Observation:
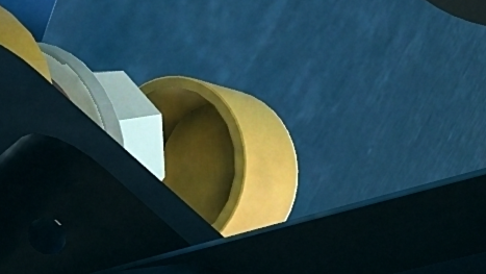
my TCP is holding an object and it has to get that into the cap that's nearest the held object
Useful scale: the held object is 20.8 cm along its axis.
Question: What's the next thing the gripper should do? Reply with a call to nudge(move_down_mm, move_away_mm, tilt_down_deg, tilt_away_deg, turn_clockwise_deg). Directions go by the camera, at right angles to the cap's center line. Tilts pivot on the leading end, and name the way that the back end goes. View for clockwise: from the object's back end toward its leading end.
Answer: nudge(1.6, -3.7, -12, 3, 0)

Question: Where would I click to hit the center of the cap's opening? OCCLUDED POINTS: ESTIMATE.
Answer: (166, 164)

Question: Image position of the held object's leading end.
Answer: (102, 143)

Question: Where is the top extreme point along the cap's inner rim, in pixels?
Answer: (178, 86)

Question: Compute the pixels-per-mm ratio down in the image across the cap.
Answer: 6.1

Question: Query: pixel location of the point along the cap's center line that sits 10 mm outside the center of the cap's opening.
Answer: (130, 159)

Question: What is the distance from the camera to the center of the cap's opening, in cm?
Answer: 17.0 cm

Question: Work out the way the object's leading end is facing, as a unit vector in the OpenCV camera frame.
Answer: [0.63, 0.01, 0.77]

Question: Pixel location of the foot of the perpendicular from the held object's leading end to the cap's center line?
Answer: (118, 157)

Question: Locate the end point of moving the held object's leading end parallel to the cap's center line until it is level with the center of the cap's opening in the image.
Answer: (150, 152)
